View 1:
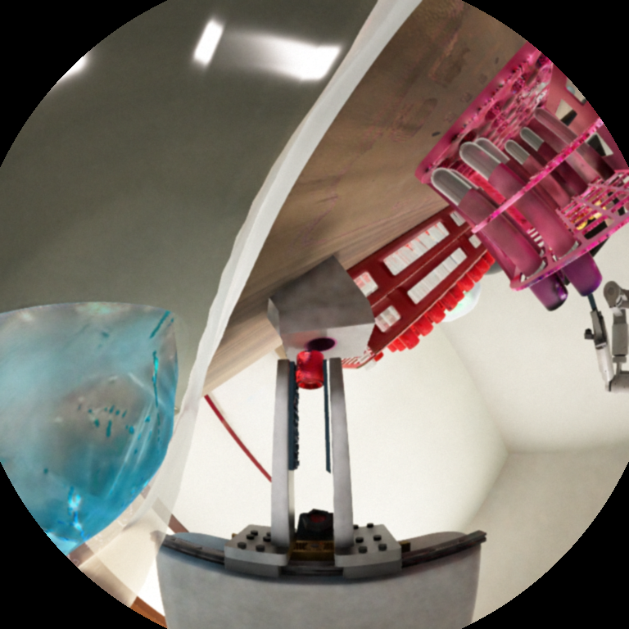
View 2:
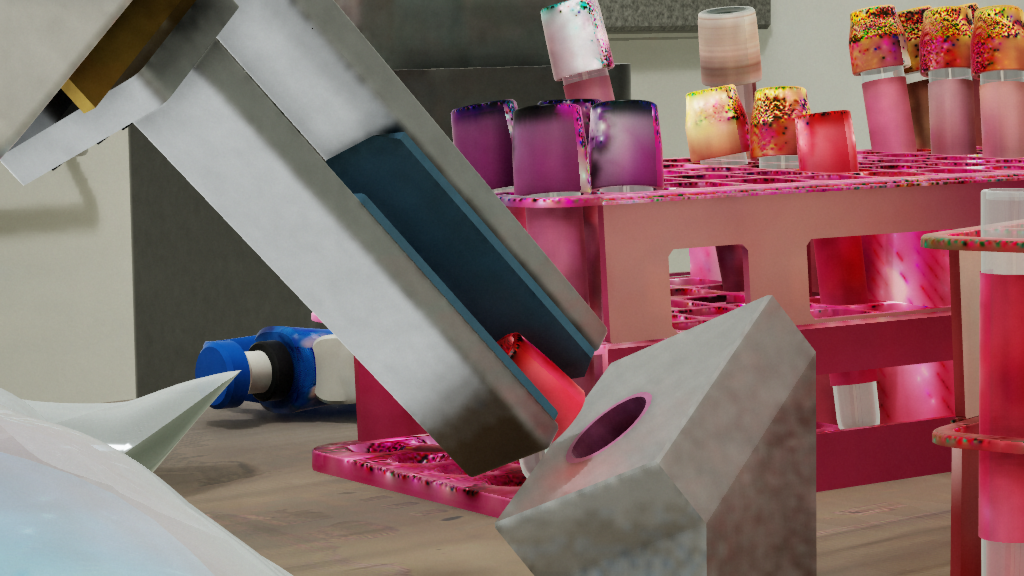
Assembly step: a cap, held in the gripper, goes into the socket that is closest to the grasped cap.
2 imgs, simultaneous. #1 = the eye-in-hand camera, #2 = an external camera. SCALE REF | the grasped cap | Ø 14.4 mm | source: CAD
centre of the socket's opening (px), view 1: x=320, y=345
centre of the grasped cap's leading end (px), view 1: x=310, y=356
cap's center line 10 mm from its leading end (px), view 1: x=310, y=373
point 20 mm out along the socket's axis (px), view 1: x=325, y=379
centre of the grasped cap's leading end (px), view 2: x=556, y=422
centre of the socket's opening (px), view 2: x=608, y=427
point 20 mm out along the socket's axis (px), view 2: x=539, y=341
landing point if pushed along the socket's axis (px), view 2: x=582, y=454
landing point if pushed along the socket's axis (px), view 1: x=308, y=344
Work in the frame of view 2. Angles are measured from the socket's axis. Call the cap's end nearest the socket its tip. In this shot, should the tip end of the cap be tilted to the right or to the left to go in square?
It should be tilted to the left.
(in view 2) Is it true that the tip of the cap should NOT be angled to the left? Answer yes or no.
no
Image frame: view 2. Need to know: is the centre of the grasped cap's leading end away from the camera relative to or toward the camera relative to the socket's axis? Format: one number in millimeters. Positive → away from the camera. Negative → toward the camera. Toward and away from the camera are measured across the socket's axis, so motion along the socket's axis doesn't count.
-2.7
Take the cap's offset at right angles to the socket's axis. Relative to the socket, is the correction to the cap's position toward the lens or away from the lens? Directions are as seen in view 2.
Away from the lens
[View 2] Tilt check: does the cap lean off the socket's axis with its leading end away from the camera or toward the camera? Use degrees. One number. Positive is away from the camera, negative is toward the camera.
1
